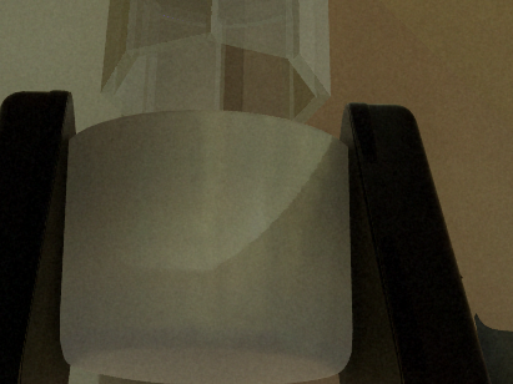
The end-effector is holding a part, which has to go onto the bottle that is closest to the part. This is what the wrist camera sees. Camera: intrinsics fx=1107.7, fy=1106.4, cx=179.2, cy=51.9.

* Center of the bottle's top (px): (214,94)
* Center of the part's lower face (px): (208,161)
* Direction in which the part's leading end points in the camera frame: [0.04, -0.91, 0.41]
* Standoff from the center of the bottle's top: 7.4 mm
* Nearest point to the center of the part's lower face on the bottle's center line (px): (212,162)
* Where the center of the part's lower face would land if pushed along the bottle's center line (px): (211,94)
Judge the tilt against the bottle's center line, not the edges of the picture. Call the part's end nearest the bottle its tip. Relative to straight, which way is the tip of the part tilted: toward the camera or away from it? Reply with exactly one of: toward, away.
toward
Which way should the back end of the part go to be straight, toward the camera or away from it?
Toward the camera, by 7.6°.
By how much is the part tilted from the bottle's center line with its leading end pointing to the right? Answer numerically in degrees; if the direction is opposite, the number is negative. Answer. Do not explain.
-0.7
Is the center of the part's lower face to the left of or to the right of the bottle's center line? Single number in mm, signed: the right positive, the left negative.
-0.4
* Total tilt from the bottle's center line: 7.6°
